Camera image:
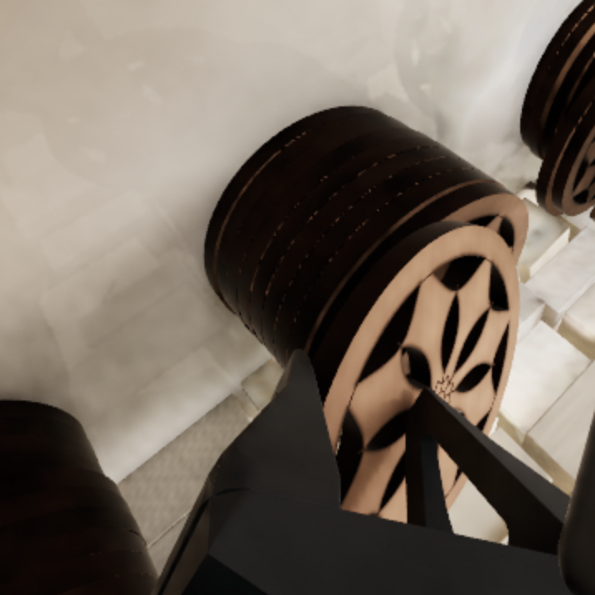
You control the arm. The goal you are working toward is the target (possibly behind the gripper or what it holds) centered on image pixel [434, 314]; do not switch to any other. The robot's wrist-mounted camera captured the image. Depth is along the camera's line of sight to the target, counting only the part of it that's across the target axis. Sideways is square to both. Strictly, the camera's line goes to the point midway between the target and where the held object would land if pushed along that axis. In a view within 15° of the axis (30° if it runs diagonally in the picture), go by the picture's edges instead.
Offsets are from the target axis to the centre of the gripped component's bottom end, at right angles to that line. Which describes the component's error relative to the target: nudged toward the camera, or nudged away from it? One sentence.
It's nudged toward the camera.

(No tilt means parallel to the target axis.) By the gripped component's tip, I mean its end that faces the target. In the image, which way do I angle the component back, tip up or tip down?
Tip up

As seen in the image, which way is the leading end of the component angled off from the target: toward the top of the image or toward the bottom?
bottom

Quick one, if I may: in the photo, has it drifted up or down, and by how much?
Down, 27.3 mm
